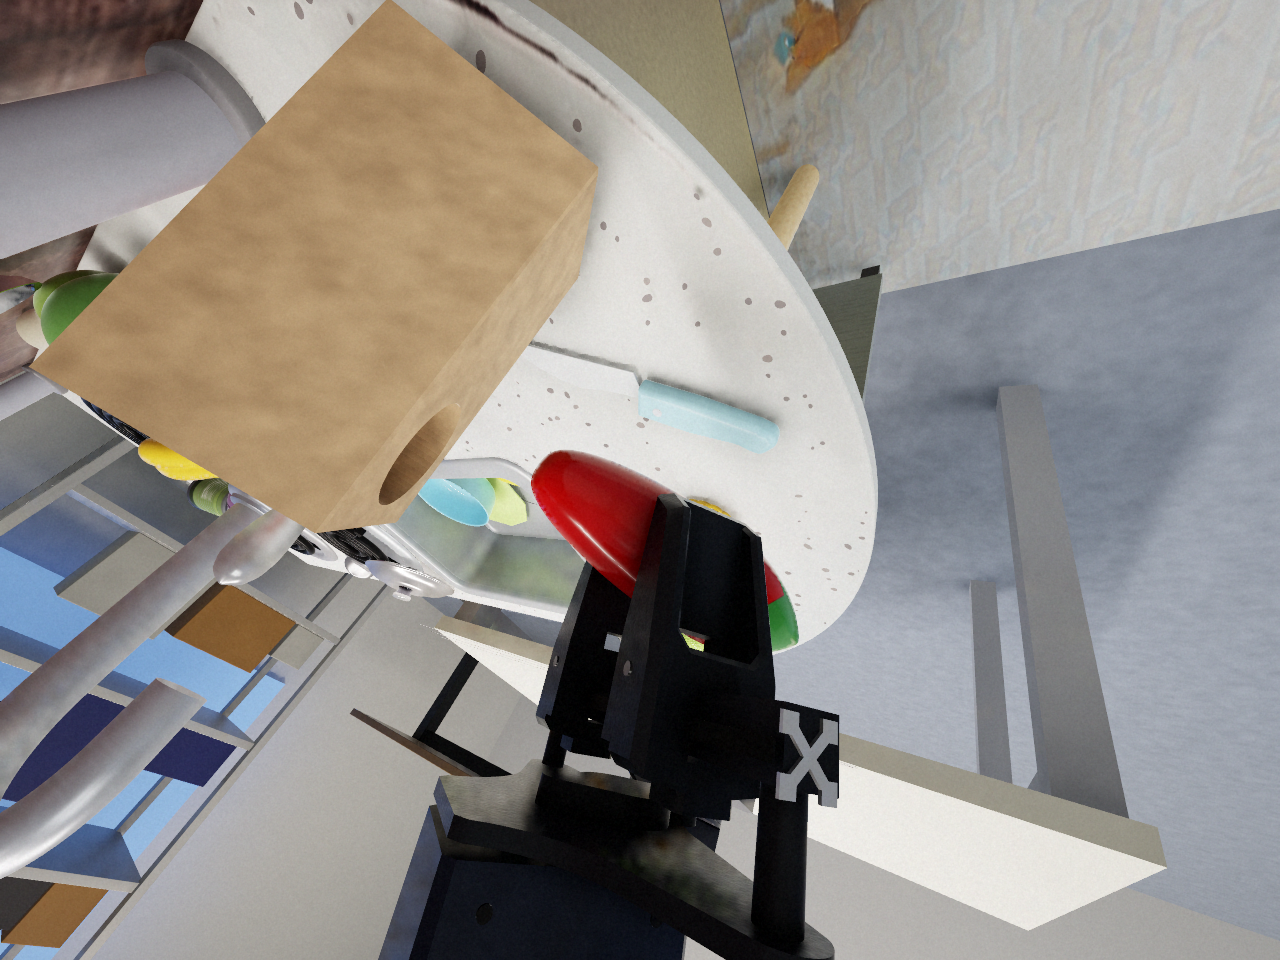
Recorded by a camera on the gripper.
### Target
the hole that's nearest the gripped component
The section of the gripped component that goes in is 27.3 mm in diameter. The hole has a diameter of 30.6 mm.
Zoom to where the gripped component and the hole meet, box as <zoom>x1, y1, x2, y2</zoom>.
<zoom>290, 170, 1080, 960</zoom>
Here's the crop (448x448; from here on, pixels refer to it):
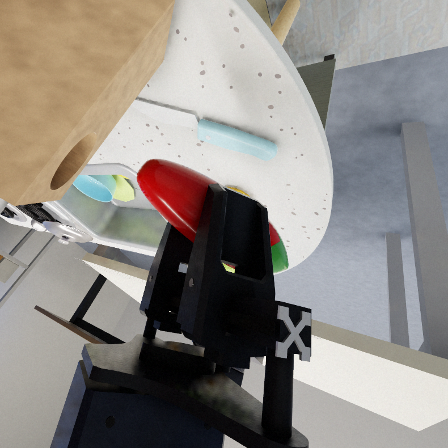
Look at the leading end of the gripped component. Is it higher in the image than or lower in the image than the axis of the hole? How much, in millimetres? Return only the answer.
Higher, 13.2 mm
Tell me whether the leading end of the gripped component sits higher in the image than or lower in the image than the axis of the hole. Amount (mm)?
Higher, 13.2 mm
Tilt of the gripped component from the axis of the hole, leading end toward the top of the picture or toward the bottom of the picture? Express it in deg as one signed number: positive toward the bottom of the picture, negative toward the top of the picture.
-1
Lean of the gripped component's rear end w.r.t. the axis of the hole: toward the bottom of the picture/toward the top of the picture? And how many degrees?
Down, 1°
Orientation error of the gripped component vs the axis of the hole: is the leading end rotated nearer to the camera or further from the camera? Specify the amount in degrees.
Nearer, 7°
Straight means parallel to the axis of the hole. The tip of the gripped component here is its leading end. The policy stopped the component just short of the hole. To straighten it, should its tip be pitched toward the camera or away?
Its tip should be pitched away from the camera.
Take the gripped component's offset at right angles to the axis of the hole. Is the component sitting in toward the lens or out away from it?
in
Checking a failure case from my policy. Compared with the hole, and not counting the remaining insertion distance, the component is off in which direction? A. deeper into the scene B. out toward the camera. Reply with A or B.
B
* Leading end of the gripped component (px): (141, 166)
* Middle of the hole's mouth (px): (75, 161)
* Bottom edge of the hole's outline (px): (53, 190)
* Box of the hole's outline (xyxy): [50, 132, 96, 189]
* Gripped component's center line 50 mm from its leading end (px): (230, 228)
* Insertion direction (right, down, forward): [-0.81, -0.56, -0.16]
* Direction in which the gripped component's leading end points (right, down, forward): [-0.78, -0.57, -0.27]
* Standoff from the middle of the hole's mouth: 25.2 mm
